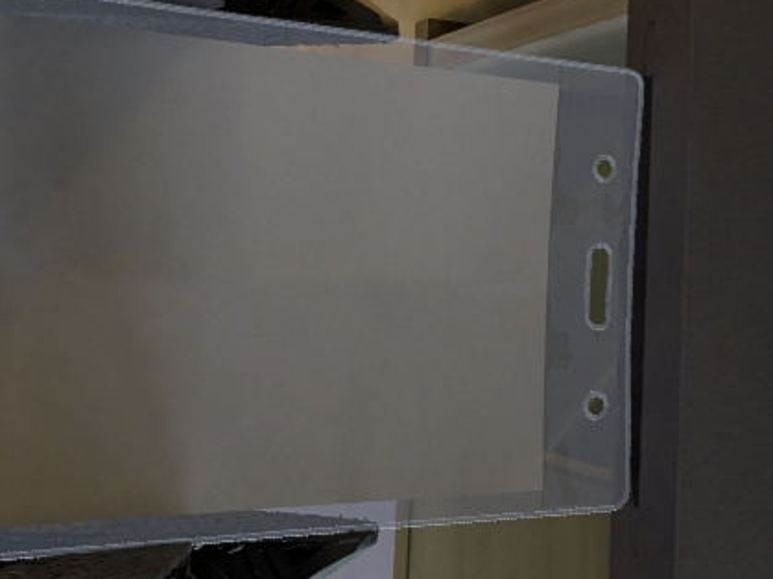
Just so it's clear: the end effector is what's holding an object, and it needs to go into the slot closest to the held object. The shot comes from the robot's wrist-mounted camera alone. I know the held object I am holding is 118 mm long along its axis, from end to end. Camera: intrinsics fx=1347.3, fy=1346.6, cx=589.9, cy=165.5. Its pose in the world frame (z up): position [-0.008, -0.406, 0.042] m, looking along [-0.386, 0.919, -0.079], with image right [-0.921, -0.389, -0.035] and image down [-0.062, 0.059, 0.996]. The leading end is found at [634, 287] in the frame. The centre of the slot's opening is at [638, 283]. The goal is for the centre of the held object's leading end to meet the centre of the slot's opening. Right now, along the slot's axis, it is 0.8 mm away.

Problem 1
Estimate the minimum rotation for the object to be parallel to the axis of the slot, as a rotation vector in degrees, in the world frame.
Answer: [0, 0, 5]
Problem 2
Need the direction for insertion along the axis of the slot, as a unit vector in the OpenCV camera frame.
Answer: [0.87, 0.07, 0.48]
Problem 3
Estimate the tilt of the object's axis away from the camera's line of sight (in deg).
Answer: 54 degrees
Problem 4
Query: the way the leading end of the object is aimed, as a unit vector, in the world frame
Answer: [-0.98, 0.19, 0.00]
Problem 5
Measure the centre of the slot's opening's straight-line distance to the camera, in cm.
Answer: 23.3 cm
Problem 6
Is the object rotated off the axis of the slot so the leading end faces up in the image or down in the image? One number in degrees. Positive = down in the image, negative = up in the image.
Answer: 0
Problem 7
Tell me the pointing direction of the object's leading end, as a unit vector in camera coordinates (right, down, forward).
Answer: [0.83, 0.08, 0.55]
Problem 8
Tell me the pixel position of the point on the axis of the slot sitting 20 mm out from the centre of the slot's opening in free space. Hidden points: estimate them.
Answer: [534, 280]
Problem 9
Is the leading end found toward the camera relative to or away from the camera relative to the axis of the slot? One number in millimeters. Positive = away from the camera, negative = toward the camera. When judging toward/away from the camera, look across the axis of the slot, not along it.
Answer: -0.1
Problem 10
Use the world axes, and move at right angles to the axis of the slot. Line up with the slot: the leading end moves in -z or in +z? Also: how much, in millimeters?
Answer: -z, 0.6 mm
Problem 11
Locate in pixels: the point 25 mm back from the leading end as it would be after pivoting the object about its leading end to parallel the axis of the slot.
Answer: [502, 283]
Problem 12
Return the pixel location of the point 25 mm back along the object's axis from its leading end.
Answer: [509, 283]
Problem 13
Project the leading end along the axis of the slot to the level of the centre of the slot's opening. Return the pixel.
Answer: [638, 287]
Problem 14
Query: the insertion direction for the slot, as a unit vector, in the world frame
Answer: [-0.99, 0.10, 0.00]
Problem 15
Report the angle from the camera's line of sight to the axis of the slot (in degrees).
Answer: 59 degrees
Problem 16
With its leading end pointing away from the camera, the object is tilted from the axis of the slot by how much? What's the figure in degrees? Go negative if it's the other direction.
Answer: +5
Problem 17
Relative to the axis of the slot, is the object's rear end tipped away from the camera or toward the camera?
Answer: Toward
